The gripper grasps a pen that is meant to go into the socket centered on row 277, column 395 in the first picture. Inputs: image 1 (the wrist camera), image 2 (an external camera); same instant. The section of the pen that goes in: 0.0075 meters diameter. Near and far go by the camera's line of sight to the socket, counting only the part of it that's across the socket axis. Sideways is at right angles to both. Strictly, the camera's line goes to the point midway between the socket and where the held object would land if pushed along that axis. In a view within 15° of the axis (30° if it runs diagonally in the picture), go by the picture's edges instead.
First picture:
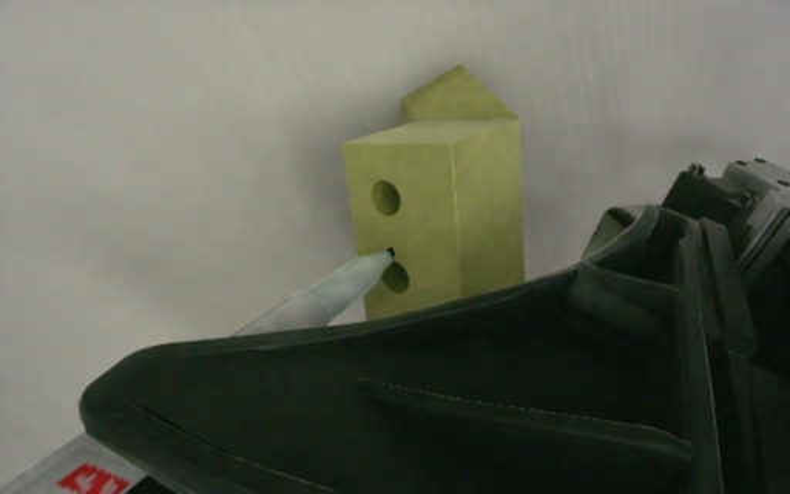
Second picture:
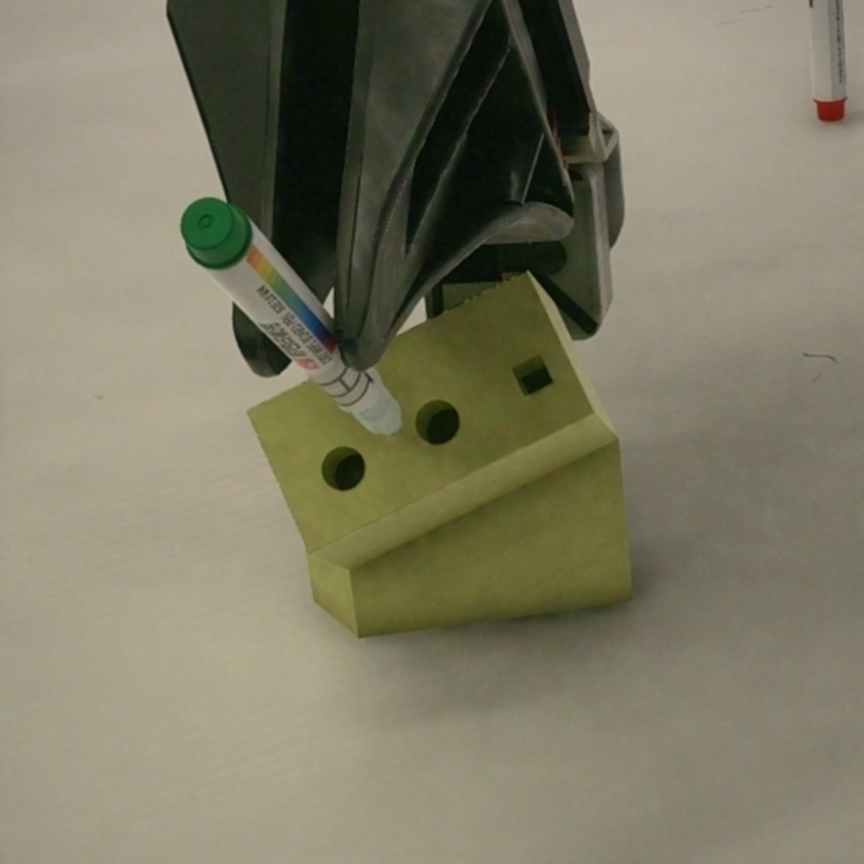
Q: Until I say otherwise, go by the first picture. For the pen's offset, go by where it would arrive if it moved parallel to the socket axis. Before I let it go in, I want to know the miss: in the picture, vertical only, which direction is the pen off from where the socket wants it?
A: Up

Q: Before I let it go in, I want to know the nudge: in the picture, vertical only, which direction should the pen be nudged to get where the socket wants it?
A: Down

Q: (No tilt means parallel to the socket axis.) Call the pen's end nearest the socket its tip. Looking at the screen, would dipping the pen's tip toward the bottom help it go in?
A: Yes

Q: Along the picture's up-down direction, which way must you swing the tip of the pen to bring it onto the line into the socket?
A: Downward

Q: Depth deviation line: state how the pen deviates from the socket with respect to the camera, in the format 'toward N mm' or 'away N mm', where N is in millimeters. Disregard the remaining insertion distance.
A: toward 6 mm

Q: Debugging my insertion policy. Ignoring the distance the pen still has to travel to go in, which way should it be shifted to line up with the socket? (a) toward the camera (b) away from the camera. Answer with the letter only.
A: b

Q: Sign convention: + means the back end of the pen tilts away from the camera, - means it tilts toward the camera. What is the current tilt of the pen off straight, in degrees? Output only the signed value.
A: -3

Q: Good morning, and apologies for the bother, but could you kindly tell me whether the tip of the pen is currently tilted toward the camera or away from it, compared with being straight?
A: Away
